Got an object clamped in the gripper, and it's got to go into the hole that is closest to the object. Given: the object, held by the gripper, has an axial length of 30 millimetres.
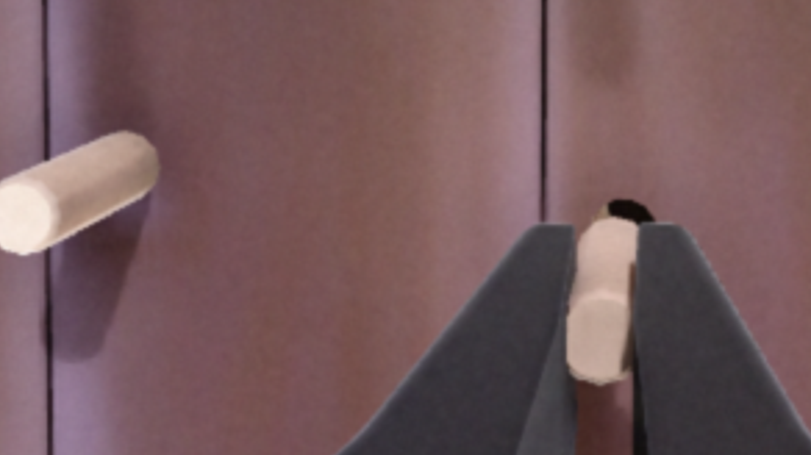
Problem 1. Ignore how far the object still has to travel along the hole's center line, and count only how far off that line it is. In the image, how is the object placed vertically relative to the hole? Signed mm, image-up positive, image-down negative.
+1 mm

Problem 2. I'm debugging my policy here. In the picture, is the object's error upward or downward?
Upward

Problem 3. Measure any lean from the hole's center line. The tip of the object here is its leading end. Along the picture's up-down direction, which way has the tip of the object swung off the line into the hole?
Downward

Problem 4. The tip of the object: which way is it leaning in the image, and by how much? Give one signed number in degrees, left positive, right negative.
4°

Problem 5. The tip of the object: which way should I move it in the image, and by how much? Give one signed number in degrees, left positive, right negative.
-4°

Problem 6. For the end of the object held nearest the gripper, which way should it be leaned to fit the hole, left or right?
left
